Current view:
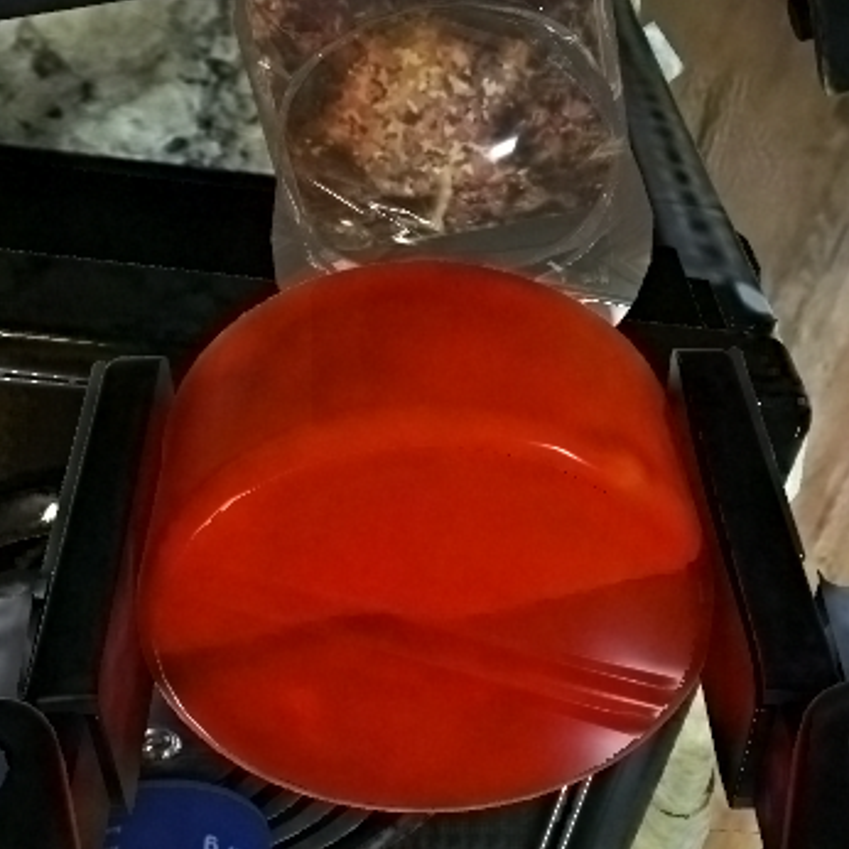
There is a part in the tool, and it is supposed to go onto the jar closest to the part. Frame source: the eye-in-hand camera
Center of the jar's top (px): (461, 250)
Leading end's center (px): (420, 464)
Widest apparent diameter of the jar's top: 383 px
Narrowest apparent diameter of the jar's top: 309 px
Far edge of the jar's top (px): (471, 395)
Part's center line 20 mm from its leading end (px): (425, 625)
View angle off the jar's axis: 38°

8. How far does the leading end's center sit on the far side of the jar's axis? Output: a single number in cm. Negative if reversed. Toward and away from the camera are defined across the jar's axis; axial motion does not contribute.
+0.51

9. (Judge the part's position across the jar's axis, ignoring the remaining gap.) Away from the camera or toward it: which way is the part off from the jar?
away
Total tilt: 1°
